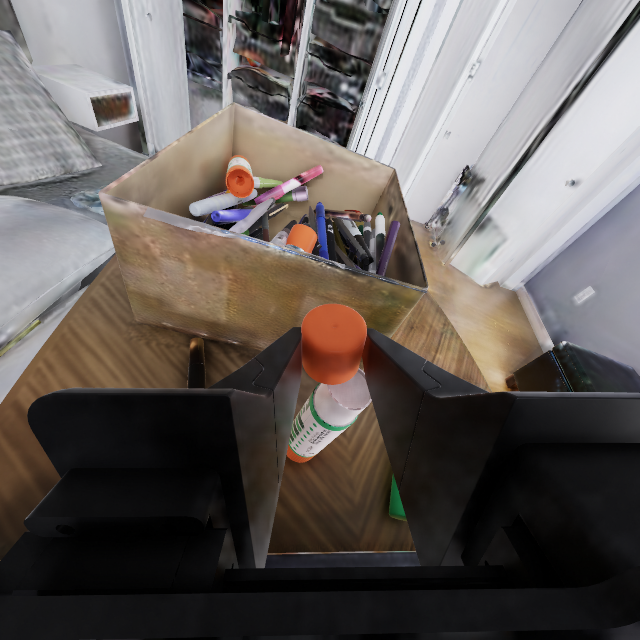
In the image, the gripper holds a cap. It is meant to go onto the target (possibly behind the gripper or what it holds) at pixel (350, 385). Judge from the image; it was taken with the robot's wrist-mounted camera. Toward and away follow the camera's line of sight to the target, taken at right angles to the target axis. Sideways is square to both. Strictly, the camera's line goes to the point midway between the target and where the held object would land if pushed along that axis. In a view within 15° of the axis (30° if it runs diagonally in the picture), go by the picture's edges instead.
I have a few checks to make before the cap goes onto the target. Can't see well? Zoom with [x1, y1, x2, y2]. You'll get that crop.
[260, 280, 400, 420]
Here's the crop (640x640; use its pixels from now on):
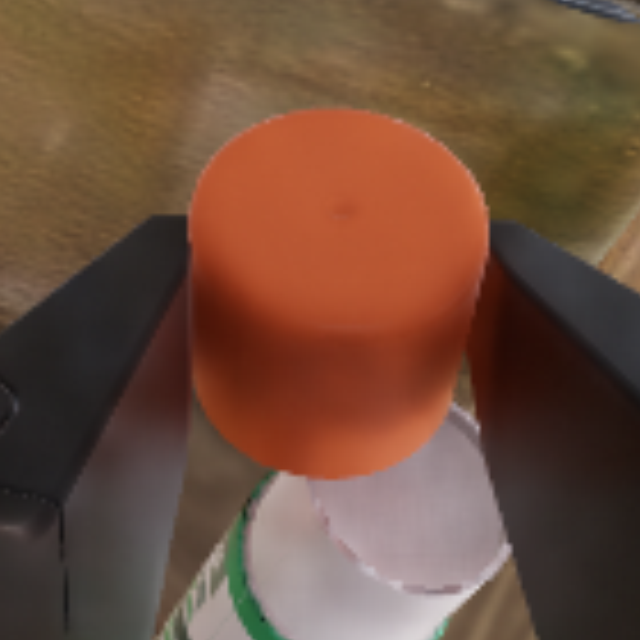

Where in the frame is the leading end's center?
[323, 361]

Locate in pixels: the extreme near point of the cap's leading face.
[249, 458]

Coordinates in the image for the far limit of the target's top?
[464, 409]

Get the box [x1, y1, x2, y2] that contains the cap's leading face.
[191, 257, 455, 480]

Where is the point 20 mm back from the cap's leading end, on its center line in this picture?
[337, 231]

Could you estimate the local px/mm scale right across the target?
10.2

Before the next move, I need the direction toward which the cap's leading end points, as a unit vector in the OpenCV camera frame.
[-0.03, 0.67, 0.75]

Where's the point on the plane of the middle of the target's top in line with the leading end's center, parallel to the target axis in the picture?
[300, 397]

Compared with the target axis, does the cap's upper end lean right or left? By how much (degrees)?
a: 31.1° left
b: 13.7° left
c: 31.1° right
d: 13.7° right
b

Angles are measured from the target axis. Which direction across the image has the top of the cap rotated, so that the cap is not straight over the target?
Left

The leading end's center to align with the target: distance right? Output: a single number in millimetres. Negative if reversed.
14.2

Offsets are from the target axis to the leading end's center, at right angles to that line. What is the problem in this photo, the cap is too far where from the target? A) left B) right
A
